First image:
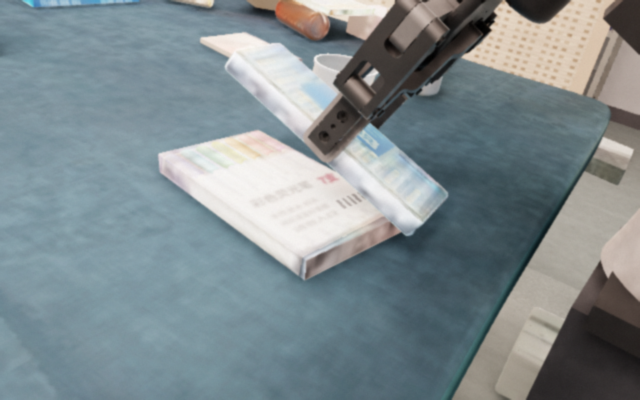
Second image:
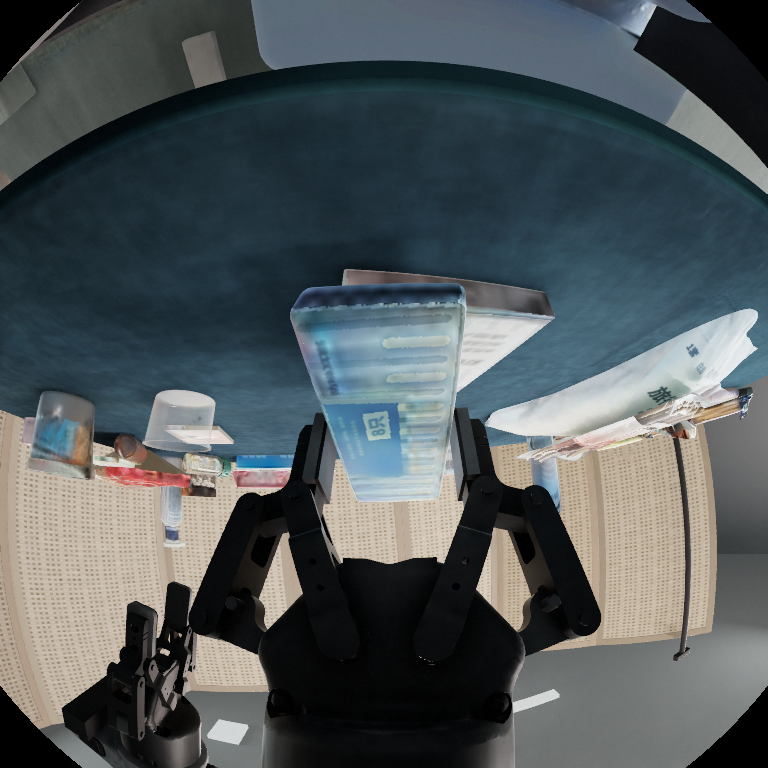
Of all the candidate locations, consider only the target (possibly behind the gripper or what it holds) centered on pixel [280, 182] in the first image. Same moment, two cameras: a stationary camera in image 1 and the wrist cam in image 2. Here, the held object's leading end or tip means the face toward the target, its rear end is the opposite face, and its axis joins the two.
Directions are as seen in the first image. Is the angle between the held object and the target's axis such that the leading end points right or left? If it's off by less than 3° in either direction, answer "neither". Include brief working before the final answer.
Leading end at [332, 141]
10 mm back along its center line: [342, 129]
If it were straight, that would be at [336, 126]
The difference has a component of 6.4 px right
At about 1.66 px/mm, that's 6.4 / 1.66 = 3.9 mm
Its rear end leans asin(3.9 / 10) = 23° that way, so its leading end points left
Final answer: left
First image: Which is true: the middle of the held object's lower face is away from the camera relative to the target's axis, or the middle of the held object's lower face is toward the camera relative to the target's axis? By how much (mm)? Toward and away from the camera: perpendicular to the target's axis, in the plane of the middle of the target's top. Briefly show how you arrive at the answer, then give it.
The first image: leading end at [332, 141], target at [280, 182]
The second image: leading end at [393, 417], target at [417, 369]
Let g be the gap along the axis, d the offset away from the first image's camera, and s the offset to the right in the first image
s ≈ 27.4 mm
In the first image it looks 30.0 mm out along the axis: 0.89 g + 0.46 d - 0.02 s = 30.0
In the second image it looks -13.8 mm across the axis (right is positive): -0.94 d - 0.33 s = -13.8
Solving: g = 31.7 mm, d = 5.1 mm
Final answer: away, 5.1 mm
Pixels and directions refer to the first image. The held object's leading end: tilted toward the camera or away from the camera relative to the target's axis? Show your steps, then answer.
Leading end at [332, 141]
10 mm back along its center line: [342, 129]
If it were straight, that would be at [336, 126]
The difference has a component of 0.7 px toward the camera
At about 0.6 px/mm, that's 0.7 / 0.6 = 1.2 mm
Its rear end leans asin(1.2 / 10) = 7° that way, so its leading end points away from the camera
Final answer: away
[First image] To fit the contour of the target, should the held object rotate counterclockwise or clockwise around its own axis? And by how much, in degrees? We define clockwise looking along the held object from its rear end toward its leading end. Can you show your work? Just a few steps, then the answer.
Across its leading end, its midline runs from [246, 62] to [423, 224]
Matched to the target, that would run from [265, 61] to [410, 233]
So it's rolled about 15° counterclockwise
Final answer: clockwise, 15°
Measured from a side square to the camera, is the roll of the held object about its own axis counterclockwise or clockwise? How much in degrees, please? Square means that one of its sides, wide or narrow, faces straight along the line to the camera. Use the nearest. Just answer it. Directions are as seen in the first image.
clockwise, 11°
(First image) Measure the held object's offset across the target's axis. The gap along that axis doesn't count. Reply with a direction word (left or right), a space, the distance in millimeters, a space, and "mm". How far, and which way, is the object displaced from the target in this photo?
right 27.4 mm
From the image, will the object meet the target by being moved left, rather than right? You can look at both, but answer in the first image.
Yes
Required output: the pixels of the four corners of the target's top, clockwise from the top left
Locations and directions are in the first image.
[151, 152], [262, 128], [410, 211], [306, 260]
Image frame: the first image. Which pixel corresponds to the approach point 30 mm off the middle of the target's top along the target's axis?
[287, 138]
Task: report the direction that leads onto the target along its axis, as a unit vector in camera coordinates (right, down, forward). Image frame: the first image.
[-0.18, 0.86, 0.47]
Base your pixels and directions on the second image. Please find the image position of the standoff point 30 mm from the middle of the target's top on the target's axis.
[423, 420]
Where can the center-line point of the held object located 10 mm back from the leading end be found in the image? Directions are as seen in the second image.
[393, 434]
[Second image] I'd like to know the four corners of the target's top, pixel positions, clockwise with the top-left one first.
[349, 298], [557, 317], [447, 402], [327, 403]
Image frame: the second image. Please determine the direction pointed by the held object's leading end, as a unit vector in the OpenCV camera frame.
[0.00, -0.74, 0.67]
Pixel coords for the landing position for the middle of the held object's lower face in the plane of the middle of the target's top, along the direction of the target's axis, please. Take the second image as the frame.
[388, 356]
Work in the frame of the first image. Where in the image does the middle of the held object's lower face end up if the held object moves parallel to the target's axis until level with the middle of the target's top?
[323, 186]
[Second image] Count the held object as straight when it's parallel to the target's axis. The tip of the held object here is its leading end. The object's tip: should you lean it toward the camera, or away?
toward
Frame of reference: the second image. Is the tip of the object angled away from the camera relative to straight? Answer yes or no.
yes
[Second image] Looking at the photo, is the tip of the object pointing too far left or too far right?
It's pointing too far right.
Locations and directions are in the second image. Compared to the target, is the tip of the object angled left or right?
Right.
